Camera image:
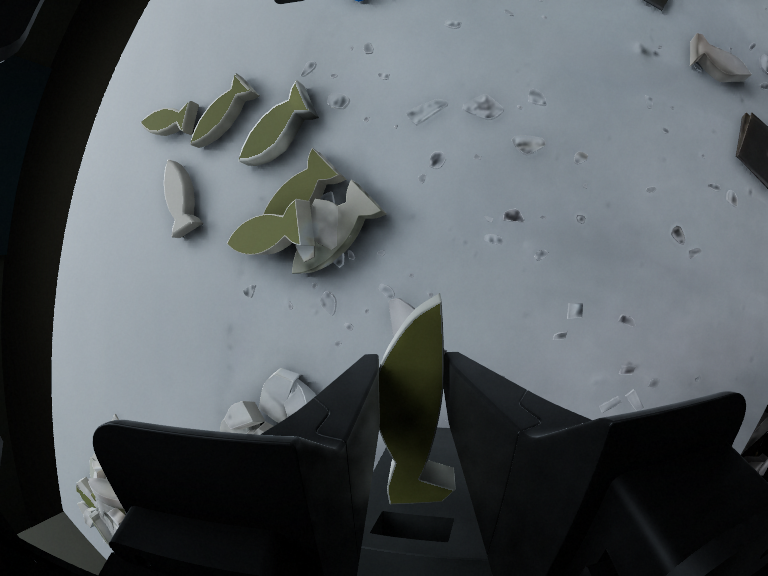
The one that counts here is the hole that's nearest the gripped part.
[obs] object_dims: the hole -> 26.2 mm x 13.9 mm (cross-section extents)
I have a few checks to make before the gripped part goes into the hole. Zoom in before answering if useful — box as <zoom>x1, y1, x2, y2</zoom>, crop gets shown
<zoom>230, 216, 590, 576</zoom>
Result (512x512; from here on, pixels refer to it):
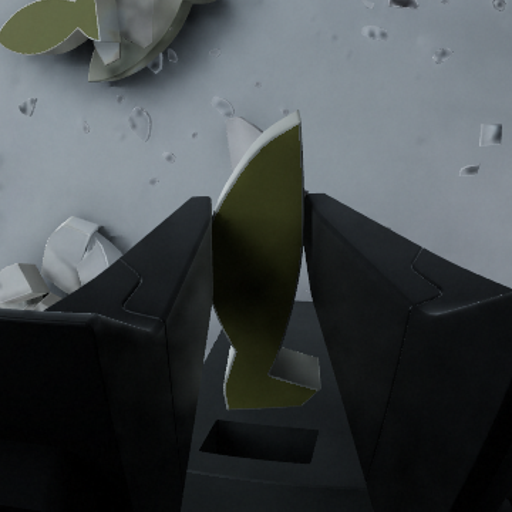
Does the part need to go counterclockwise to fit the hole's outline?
No
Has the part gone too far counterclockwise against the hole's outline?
Yes
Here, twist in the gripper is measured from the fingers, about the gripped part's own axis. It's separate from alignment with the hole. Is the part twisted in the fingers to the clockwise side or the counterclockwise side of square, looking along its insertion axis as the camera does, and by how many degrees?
the clockwise side, 2 degrees
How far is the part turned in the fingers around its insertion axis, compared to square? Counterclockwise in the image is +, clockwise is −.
-2°
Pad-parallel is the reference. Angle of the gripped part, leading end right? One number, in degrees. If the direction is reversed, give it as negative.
0
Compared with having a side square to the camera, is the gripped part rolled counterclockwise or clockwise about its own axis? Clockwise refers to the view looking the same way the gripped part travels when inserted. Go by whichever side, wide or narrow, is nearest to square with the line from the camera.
counterclockwise
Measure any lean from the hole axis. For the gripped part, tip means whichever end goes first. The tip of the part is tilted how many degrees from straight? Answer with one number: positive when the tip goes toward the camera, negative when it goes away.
-2°
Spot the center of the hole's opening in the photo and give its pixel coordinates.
[260, 441]
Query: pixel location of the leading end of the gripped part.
[265, 394]
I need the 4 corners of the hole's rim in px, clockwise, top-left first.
[213, 418], [318, 429], [313, 464], [198, 451]
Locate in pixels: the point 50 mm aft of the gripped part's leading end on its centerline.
[269, 179]
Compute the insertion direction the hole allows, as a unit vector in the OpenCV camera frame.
[0.00, 1.00, 0.05]
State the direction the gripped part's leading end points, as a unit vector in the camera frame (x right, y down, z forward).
[0.01, 1.00, 0.08]
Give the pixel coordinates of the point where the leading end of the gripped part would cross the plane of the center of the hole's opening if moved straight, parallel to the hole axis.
[263, 442]
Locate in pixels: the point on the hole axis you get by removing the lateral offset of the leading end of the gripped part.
[262, 393]
